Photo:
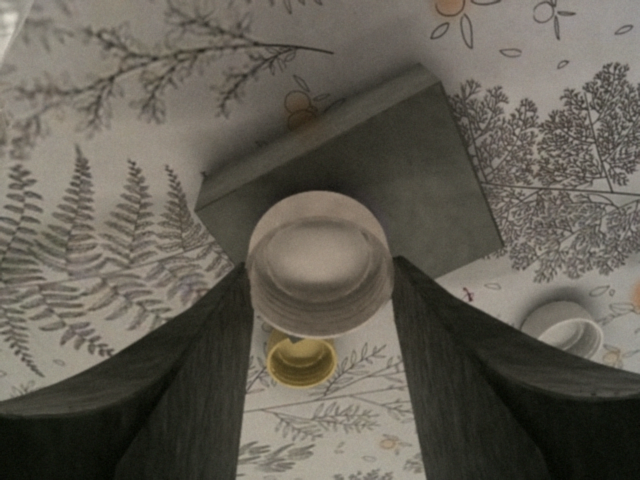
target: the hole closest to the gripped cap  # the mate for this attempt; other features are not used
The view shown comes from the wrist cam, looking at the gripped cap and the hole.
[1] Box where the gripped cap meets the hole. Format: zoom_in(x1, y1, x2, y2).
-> zoom_in(200, 60, 500, 360)
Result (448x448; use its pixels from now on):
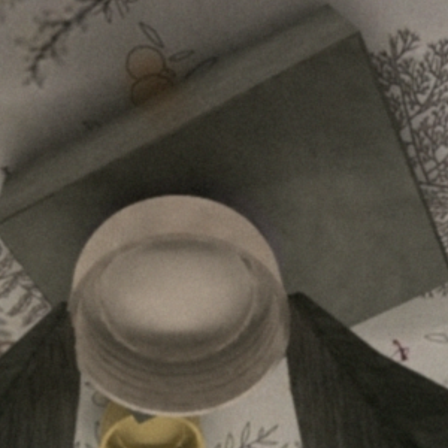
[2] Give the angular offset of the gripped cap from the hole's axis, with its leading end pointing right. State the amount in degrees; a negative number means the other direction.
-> 3.2
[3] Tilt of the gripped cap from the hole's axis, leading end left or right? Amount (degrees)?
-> Right, 3.2°
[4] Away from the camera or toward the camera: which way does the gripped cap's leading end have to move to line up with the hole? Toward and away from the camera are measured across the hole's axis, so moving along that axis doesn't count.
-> Away
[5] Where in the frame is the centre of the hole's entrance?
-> (181,272)
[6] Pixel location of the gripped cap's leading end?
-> (176,283)
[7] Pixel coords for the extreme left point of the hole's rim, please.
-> (92,286)
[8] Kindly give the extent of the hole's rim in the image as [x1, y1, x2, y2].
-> [90, 190, 270, 345]
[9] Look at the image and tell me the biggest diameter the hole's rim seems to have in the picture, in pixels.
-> 180 px
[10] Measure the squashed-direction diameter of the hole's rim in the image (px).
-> 154 px
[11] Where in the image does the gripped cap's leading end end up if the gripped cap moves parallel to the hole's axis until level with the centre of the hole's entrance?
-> (169,234)
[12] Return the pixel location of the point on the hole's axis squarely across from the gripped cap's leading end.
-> (189,324)
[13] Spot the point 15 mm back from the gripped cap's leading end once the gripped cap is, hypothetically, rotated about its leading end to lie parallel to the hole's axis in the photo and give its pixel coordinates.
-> (182,326)
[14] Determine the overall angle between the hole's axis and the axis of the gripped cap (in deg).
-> 3.2°
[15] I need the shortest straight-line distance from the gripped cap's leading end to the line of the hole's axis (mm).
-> 10 mm
